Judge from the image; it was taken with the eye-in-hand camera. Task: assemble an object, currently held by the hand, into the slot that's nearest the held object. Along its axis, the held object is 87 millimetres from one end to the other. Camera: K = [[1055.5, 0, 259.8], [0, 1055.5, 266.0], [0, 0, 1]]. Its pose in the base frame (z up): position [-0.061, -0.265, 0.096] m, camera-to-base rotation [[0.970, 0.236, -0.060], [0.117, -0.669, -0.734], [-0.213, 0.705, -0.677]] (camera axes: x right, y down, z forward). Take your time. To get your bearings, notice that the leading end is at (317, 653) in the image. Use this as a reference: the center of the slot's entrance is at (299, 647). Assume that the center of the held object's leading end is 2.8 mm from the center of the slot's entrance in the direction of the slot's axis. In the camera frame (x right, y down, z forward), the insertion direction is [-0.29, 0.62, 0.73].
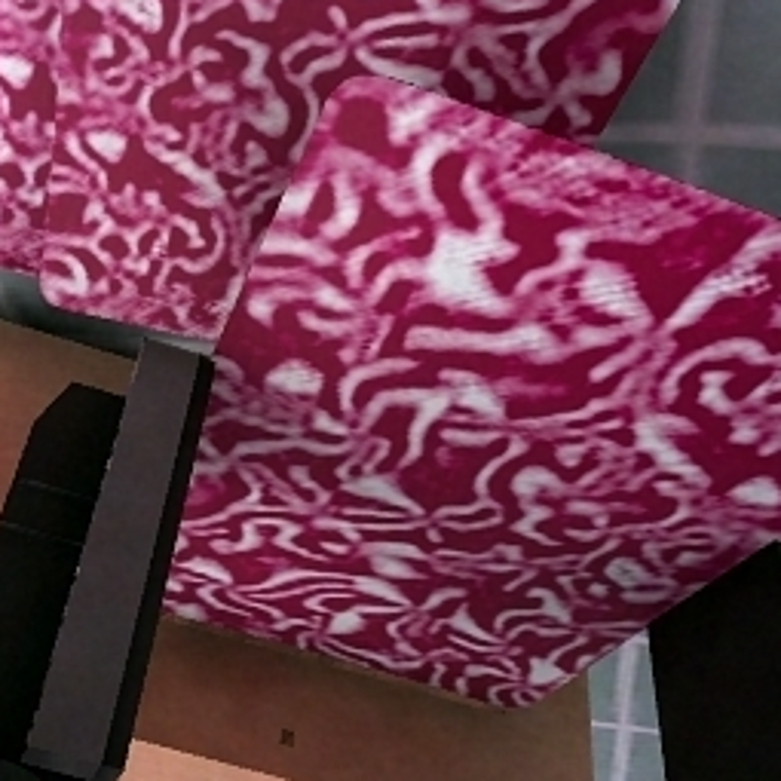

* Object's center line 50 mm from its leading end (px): (492, 463)
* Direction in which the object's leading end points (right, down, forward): [-0.29, 0.62, 0.73]
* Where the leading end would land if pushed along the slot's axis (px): (310, 661)
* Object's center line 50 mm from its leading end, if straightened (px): (493, 467)
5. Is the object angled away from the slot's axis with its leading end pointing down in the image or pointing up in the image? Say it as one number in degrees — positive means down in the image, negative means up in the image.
0.4
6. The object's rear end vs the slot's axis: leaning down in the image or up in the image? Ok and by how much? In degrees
Up, 0.4 deg
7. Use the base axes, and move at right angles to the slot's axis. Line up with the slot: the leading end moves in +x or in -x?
-x
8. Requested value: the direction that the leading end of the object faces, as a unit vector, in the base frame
[-0.17, -0.98, 0.01]
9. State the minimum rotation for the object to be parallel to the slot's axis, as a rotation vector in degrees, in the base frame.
[0, 0, 0]
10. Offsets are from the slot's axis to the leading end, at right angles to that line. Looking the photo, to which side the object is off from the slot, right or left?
Right
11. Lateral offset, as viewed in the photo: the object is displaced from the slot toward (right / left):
Right
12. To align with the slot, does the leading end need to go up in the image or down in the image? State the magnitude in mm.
Up, 1.6 mm
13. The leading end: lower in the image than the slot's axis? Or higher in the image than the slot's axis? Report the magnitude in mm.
Lower, 1.6 mm
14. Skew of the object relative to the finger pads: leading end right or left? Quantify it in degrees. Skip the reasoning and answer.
Right, 0.1 deg
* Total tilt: 0.5 deg
